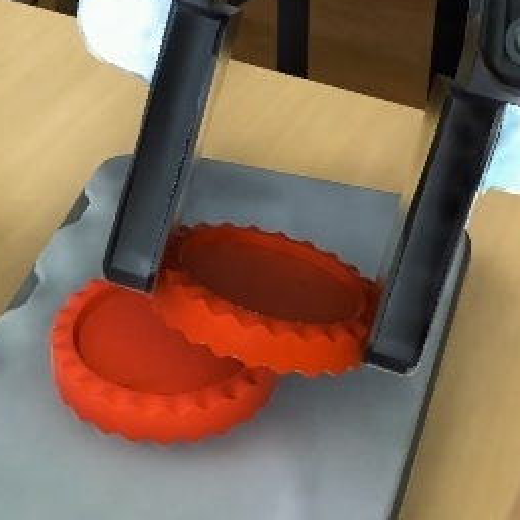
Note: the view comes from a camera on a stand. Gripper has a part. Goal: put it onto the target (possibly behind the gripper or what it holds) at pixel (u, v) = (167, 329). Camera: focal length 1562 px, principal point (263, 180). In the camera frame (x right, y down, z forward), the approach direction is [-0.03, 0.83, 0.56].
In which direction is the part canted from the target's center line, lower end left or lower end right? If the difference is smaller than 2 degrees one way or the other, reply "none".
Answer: Left
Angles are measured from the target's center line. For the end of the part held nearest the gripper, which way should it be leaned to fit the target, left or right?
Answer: left
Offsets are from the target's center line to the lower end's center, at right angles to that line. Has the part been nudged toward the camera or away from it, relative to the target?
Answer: Toward it
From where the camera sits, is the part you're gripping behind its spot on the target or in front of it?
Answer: In front
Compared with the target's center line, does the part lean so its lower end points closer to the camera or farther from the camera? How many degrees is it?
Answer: 12.8 degrees closer
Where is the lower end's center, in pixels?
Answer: (260, 316)
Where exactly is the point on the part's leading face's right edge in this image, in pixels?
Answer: (373, 343)
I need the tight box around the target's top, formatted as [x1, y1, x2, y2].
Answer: [50, 260, 281, 408]
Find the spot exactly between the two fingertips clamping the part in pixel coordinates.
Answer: (257, 322)
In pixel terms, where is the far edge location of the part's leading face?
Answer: (252, 265)
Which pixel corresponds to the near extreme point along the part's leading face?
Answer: (269, 374)
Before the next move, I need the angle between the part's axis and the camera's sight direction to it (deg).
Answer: 65.0
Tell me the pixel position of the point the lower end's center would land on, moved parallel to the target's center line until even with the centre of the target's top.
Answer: (259, 346)
